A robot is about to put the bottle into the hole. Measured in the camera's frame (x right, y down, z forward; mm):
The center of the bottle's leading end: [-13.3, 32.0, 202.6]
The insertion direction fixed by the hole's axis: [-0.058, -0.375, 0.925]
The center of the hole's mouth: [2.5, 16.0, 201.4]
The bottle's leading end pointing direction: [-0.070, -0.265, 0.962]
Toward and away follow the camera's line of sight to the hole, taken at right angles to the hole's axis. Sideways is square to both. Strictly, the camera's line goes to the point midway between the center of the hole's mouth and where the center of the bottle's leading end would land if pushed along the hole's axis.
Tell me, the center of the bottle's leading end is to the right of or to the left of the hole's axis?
Left

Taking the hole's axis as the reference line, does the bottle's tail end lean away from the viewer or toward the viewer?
Toward

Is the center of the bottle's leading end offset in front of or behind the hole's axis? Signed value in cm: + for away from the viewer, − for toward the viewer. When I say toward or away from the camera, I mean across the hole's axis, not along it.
1.4

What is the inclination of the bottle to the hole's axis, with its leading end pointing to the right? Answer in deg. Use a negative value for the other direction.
-1
